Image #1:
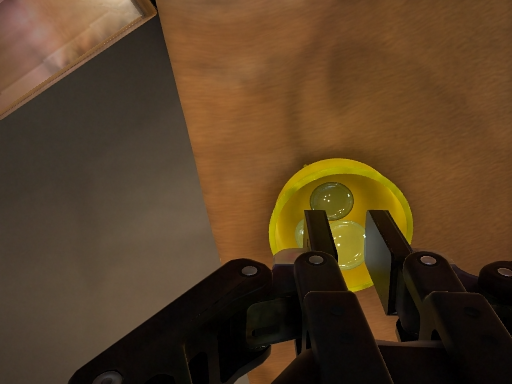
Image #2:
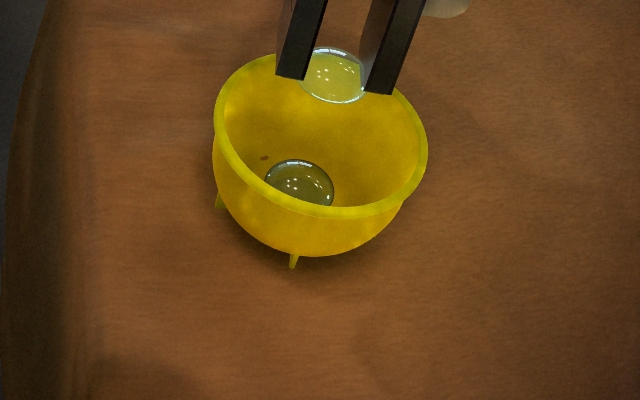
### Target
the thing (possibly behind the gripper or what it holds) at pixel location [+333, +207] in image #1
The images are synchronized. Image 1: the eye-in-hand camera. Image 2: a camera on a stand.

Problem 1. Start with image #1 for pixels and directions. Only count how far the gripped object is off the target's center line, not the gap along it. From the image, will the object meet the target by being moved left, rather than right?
No
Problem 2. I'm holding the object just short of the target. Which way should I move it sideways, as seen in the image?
Right.
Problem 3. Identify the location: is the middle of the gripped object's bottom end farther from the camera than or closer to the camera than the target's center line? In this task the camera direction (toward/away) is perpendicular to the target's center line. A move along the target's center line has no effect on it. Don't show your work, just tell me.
Closer
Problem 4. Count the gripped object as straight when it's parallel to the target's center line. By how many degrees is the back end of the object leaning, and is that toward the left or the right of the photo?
2.3°, toward the right.
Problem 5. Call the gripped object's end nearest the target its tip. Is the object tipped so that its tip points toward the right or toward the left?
Its tip points toward the left.
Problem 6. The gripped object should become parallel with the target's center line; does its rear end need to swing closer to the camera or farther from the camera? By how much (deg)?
Farther, 4.7°
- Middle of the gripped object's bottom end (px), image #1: x=342, y=242
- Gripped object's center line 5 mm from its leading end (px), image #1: x=344, y=248
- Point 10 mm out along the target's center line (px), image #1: x=336, y=217
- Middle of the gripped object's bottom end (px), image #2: x=329, y=83
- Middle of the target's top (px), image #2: x=303, y=174
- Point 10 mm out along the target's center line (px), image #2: x=311, y=151
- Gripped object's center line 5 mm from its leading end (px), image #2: x=334, y=68
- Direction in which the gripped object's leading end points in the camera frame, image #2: [-0.25, 0.70, 0.67]
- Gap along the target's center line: 35 mm
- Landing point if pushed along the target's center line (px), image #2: x=299, y=169
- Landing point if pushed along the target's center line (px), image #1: x=330, y=203
